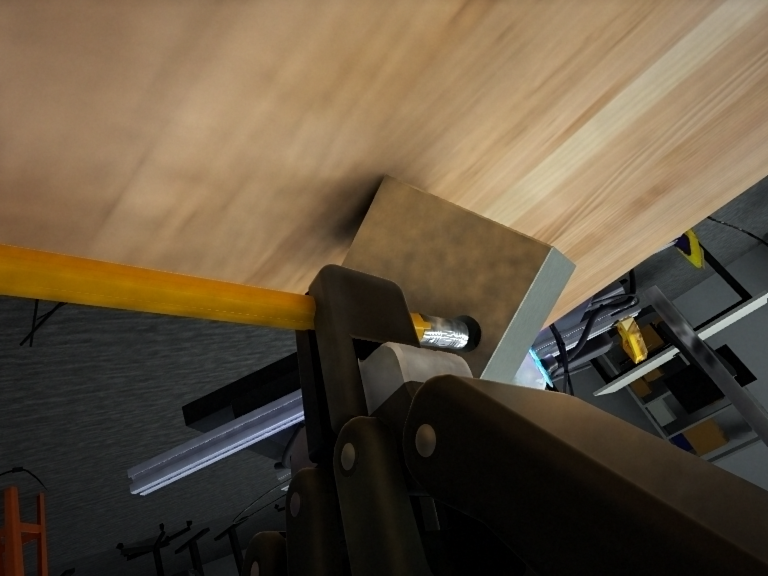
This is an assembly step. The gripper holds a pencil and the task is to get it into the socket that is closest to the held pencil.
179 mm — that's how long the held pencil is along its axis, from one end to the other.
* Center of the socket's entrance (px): (463, 333)
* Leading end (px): (458, 335)
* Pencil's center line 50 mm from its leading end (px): (289, 310)
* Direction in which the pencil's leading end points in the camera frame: [0.80, 0.16, 0.58]
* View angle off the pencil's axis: 44.6°
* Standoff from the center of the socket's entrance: 3.5 mm
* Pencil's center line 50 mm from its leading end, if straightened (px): (340, 313)
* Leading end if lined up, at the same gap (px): (457, 332)
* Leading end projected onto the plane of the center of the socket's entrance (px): (464, 336)
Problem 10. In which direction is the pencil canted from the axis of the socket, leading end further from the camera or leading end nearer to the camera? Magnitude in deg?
Nearer, 18.6°
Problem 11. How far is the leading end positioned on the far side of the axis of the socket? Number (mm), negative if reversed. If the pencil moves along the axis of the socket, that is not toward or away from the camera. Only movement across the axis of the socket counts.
-0.5
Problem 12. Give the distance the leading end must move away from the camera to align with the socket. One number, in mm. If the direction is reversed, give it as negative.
0.5
